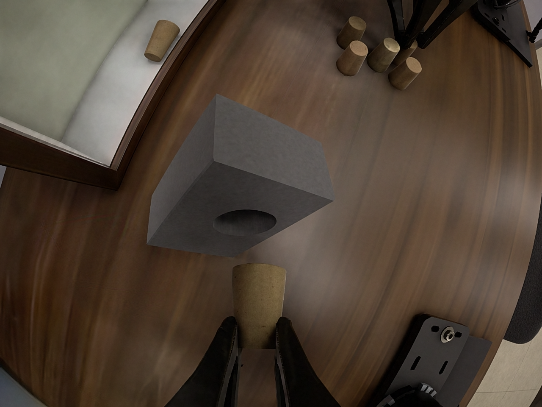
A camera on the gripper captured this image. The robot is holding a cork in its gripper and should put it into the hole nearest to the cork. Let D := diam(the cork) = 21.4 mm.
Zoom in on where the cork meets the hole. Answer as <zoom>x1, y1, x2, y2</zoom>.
<zoom>140, 150, 370, 380</zoom>
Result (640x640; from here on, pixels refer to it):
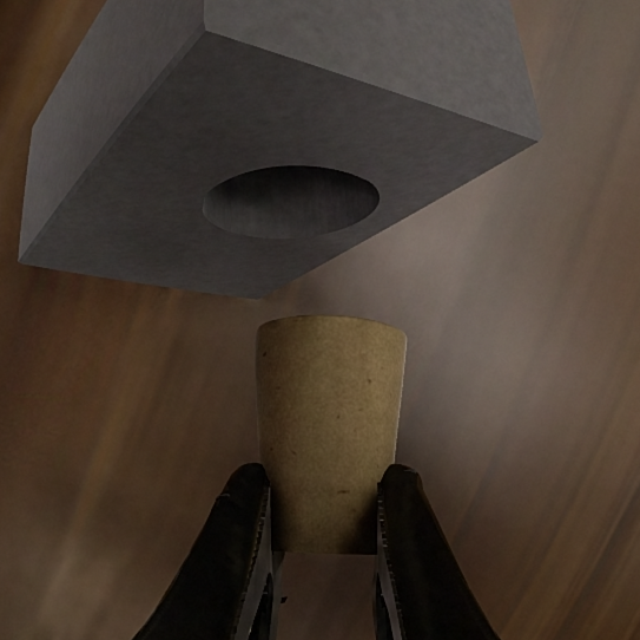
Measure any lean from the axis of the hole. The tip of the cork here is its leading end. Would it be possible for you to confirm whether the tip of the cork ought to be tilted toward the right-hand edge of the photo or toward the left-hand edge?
It ought to be tilted toward the left-hand edge.
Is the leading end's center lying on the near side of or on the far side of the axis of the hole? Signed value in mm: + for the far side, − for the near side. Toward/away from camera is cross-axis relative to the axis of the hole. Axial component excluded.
2.2
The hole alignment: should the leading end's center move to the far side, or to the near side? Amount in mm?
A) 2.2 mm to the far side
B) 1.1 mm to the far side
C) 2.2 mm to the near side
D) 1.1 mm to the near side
C
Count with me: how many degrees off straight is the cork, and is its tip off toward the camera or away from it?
2 degrees, away from the camera.
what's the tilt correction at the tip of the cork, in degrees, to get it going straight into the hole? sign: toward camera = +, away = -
+2°
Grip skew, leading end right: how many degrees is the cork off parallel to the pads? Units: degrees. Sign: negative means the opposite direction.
1
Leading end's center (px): (330, 336)
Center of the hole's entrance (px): (290, 205)
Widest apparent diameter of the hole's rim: 177 px
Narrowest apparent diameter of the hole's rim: 73 px
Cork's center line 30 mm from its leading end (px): (324, 549)
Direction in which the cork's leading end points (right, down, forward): [0.02, -0.87, 0.50]
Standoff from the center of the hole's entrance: 19.5 mm
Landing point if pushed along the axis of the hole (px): (320, 209)
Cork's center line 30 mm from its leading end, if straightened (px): (350, 549)
